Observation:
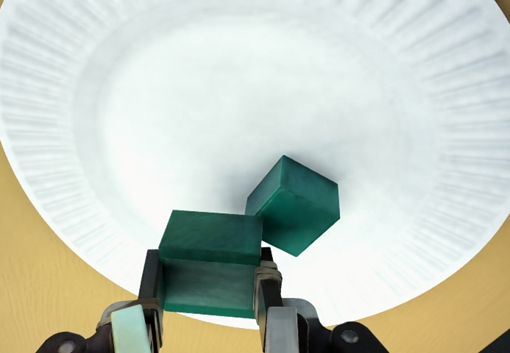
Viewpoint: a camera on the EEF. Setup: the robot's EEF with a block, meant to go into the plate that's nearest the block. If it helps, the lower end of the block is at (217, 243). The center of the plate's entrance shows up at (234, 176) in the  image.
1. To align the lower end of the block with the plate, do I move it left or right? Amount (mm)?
right, 0.7 mm

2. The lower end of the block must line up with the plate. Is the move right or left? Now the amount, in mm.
right, 0.7 mm

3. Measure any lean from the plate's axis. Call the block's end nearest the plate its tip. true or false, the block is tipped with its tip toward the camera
false

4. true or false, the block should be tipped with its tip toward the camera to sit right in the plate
true

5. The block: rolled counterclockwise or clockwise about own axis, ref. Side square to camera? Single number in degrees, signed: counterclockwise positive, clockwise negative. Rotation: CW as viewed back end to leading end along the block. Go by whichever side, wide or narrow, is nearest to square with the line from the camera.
8

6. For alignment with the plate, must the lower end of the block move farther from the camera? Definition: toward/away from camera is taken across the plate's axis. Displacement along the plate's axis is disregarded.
no
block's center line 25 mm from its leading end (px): (210, 281)
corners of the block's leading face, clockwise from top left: (172, 207), (263, 214), (259, 275), (176, 269)
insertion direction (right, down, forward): [0.14, -0.63, 0.76]
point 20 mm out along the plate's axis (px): (227, 206)
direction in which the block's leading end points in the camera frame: [0.09, -0.51, 0.86]
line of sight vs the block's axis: 41°

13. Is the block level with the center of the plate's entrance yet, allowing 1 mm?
no
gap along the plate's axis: 18.1 mm
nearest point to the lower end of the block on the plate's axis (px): (228, 202)
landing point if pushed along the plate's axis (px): (224, 215)
